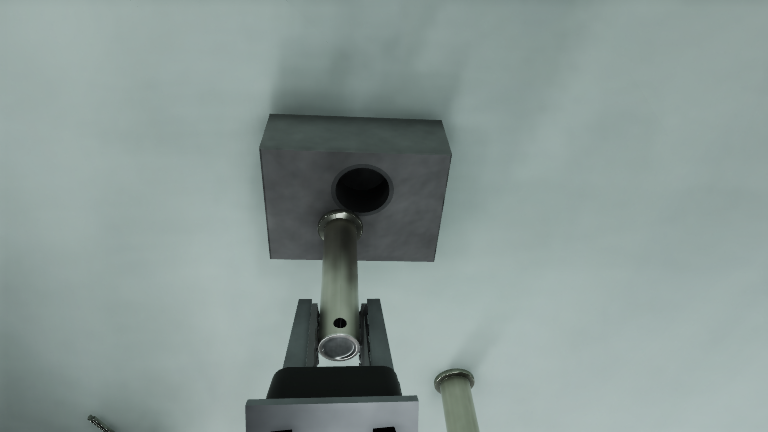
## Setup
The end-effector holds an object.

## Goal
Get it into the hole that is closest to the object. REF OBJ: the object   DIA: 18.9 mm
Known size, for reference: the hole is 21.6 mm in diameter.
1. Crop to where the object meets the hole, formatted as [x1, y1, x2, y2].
[240, 170, 460, 390]
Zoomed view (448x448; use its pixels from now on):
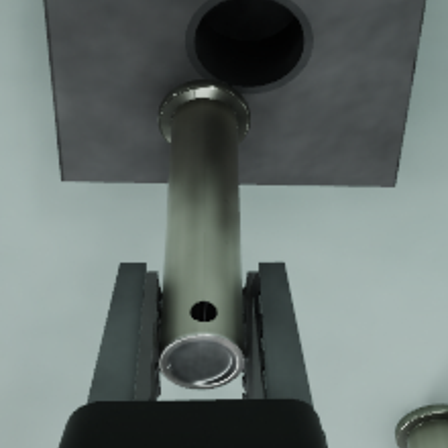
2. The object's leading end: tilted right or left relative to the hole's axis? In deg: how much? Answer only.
left, 1 degree
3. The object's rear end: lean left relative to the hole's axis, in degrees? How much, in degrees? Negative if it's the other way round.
-1
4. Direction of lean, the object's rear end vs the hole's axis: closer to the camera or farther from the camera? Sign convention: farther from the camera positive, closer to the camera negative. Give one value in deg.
0
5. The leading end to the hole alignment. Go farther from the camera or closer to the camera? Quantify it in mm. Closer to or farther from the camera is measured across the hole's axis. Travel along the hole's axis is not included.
closer, 18.0 mm
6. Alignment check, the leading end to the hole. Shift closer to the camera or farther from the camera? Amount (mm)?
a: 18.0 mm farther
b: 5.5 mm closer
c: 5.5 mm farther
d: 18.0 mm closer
d
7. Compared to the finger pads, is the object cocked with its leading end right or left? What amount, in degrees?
0 degrees
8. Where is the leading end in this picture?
(204, 115)
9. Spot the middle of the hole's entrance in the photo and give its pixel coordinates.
(249, 42)
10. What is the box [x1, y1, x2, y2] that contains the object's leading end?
[158, 77, 250, 150]
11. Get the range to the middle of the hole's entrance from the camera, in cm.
20.0 cm
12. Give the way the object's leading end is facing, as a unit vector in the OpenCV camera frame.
[-0.07, -0.60, 0.80]
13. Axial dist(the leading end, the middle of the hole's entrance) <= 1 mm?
yes
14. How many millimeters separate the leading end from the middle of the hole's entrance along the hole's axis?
0.2 mm
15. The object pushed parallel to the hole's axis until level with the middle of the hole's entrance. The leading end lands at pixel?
(204, 114)
